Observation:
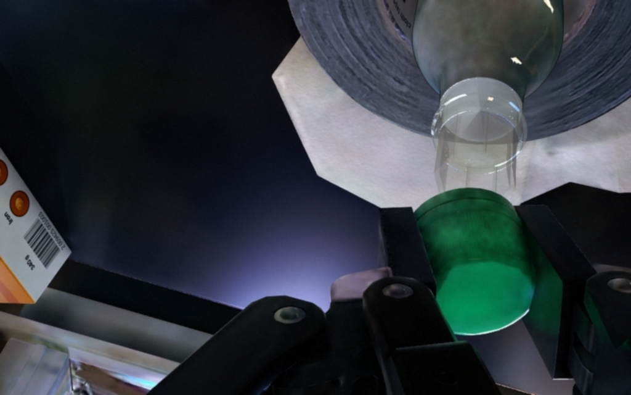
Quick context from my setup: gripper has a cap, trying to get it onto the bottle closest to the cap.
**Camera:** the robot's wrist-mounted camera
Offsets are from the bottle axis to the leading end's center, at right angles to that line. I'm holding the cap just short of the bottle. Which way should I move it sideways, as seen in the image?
Right.
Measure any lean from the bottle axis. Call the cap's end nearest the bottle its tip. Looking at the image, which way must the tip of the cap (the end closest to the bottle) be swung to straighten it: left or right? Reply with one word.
right
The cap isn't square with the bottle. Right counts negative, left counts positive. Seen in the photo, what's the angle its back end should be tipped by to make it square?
12°
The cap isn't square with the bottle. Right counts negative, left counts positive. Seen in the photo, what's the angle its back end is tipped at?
-12°
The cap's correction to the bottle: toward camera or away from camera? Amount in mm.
Away from camera, 8.2 mm.
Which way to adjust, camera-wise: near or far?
Far.
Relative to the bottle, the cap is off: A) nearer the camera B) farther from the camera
A
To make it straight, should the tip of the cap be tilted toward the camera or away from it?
The tip should be tilted 2° toward the camera.
